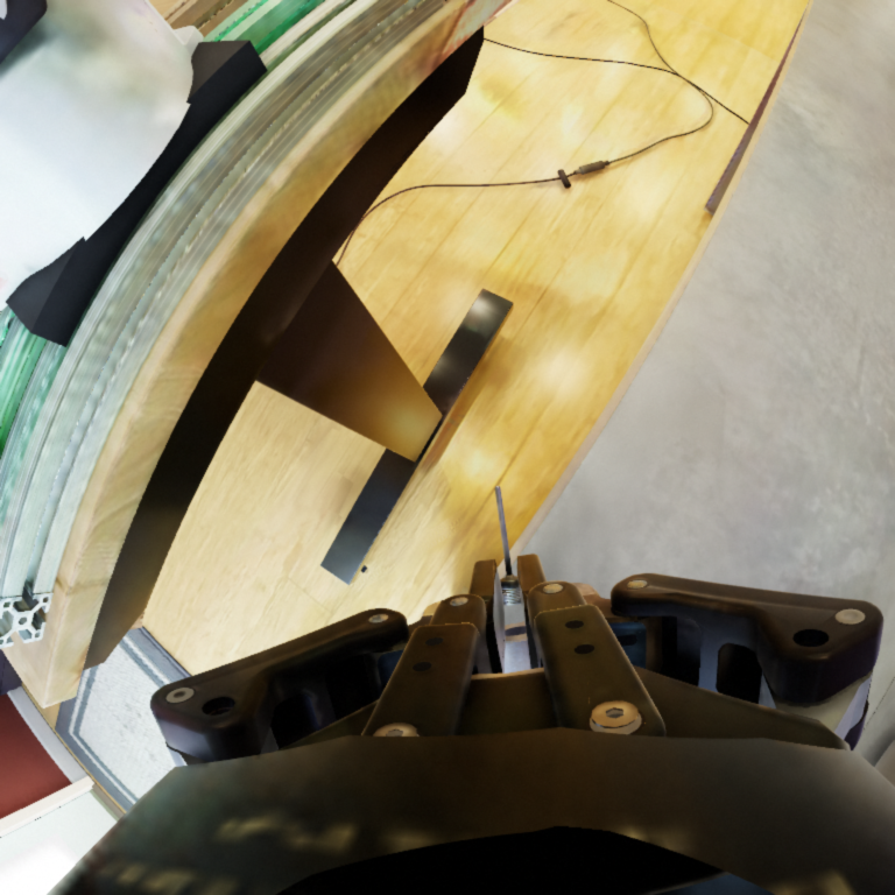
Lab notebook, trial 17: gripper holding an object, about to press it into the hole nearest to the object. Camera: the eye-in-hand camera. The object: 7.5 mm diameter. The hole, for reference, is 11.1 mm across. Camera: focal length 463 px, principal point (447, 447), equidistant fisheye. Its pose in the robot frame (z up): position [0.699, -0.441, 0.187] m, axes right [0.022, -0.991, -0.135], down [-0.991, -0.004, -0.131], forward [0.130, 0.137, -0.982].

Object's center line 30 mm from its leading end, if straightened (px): (498, 512)
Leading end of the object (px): (513, 602)
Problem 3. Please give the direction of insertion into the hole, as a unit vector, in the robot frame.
[-0.98, -0.18, 0.00]
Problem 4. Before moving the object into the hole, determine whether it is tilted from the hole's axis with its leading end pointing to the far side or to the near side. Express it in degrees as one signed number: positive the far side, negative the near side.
3
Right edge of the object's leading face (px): (524, 601)
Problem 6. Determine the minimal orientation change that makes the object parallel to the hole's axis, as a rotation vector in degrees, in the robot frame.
[0, 2, 2]
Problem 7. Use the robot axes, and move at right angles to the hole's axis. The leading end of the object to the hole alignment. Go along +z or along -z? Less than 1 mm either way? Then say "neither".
-z
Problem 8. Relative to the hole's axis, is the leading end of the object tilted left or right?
Left
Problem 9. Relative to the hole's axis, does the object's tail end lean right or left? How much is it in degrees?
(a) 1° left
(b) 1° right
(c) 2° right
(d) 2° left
c
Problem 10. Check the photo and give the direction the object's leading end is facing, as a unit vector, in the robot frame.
[-0.99, -0.16, -0.04]
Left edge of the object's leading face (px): (501, 604)
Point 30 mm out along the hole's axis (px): (503, 544)
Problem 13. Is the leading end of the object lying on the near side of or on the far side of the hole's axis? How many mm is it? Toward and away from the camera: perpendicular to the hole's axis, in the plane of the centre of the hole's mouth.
Near side, 5 mm
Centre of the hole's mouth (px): (517, 630)
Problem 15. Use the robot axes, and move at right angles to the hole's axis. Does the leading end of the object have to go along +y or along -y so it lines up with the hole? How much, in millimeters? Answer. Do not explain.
0 mm
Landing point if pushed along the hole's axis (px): (518, 634)
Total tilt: 3°
